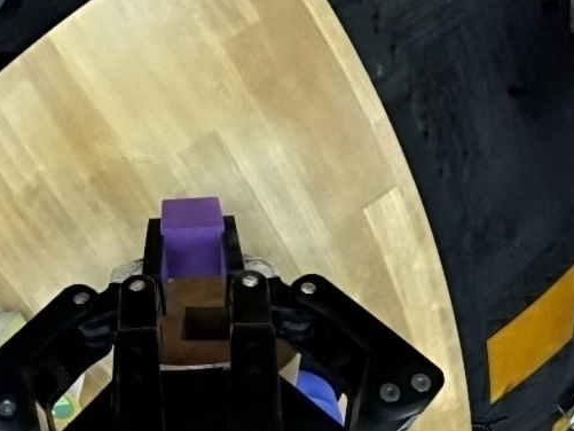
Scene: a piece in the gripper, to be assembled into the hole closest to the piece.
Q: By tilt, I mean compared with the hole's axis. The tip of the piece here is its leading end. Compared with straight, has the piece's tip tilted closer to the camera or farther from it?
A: Farther from the camera.
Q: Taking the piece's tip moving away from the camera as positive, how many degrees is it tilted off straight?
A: 9.4°
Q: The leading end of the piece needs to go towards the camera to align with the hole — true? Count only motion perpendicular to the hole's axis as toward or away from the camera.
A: Yes
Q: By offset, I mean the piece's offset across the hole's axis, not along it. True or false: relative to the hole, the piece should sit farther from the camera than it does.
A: False
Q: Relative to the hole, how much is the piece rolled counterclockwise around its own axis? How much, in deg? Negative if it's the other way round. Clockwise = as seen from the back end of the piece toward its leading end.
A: 5.4
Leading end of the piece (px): [193, 259]
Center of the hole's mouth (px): [210, 322]
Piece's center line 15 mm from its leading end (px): [192, 232]
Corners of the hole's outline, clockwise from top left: [184, 306], [237, 306], [239, 339], [180, 340]
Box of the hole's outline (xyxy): [180, 306, 239, 340]
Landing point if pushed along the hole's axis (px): [196, 320]
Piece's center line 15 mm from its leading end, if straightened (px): [192, 230]
